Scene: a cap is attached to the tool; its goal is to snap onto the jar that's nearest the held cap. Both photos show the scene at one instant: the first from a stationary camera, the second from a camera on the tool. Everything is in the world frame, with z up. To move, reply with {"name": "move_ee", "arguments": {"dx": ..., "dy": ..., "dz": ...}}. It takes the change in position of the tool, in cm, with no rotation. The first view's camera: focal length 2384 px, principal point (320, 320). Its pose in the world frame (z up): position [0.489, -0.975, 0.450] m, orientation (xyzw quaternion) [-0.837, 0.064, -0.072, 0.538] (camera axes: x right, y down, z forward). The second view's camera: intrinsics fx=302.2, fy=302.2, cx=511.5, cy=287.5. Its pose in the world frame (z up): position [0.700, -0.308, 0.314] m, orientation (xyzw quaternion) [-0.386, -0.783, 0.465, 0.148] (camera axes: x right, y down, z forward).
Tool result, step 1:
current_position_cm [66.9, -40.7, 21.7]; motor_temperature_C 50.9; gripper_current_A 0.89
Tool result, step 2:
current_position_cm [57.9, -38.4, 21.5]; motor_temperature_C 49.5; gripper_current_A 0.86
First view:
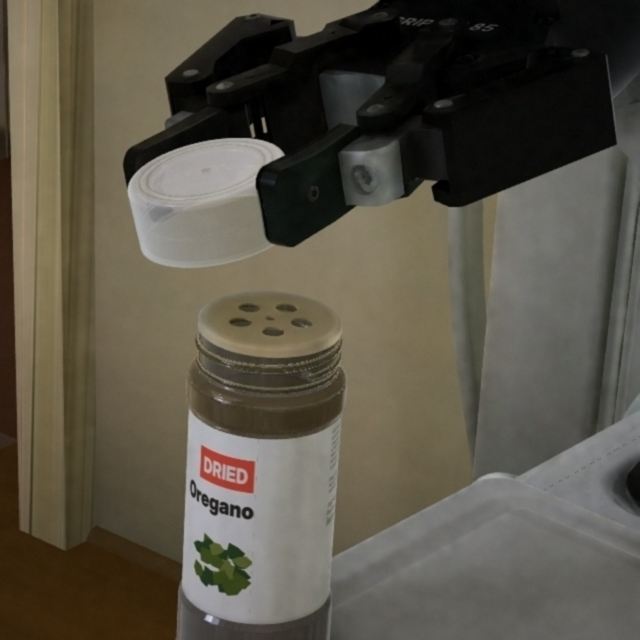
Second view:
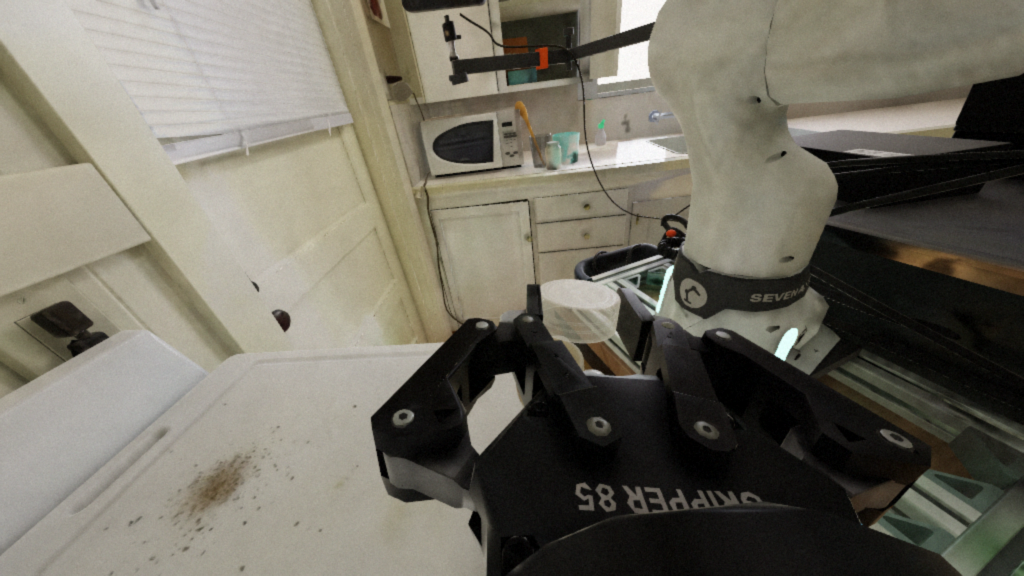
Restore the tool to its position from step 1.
{"name": "move_ee", "arguments": {"dx": 9.0, "dy": -2.3, "dz": 0.2}}

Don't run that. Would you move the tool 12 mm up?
{"name": "move_ee", "arguments": {"dx": 0.0, "dy": 0.0, "dz": 1.2}}

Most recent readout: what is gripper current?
0.86 A
